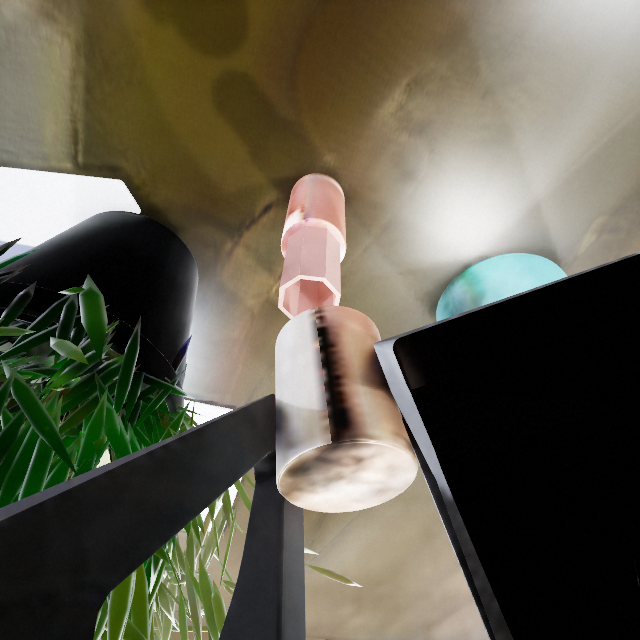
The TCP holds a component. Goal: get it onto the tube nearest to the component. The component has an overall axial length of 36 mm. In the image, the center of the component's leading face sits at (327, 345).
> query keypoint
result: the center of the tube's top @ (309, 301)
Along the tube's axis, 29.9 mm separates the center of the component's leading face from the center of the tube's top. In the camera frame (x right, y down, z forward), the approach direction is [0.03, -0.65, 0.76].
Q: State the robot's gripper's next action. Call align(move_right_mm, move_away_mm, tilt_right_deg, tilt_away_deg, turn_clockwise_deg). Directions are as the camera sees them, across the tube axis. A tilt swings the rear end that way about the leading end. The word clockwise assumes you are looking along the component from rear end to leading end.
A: align(-5.9, 9.9, -7, 1, 0)

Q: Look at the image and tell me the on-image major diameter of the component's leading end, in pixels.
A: 104

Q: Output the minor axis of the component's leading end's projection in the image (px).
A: 75

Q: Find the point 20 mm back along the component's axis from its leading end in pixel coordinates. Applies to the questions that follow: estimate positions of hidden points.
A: (337, 410)

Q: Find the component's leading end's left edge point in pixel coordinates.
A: (275, 346)

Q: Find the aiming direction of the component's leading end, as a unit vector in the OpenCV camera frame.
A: [-0.09, -0.65, 0.76]

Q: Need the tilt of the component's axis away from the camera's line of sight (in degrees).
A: 44

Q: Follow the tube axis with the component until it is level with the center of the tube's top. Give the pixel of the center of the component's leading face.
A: (329, 276)

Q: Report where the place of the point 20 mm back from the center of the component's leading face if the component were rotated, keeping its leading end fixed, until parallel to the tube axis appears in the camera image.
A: (326, 411)

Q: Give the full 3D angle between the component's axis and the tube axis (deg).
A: 7
